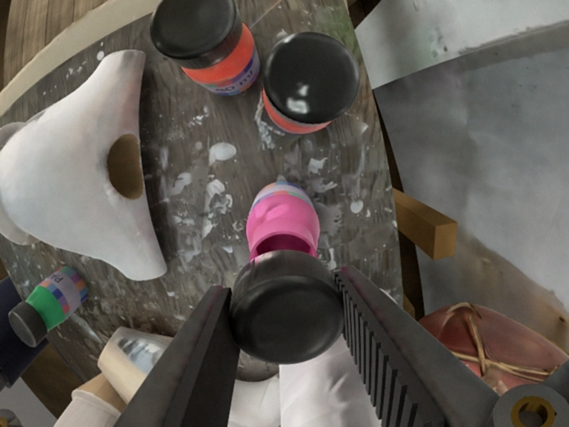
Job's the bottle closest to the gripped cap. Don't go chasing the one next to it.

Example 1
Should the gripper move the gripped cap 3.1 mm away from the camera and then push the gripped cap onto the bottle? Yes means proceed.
No. That move goes the wrong way. Swing the gripped cap's tail end 3.1° left, pivoting on its leading end. Shift the gripped cap 3.1 mm toward the camera. Then slide it straight on.
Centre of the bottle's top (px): (283,263)
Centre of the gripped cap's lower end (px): (284,295)
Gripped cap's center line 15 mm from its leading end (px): (287,323)
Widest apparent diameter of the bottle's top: 70 px
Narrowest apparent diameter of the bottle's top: 61 px
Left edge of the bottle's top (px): (248,263)
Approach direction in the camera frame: [-0.01, -0.28, 0.96]
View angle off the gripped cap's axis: 34.4°
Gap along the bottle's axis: 18.5 mm
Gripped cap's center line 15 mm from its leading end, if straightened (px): (284,323)
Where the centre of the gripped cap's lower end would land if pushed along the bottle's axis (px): (283,270)
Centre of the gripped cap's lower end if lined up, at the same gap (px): (284,288)
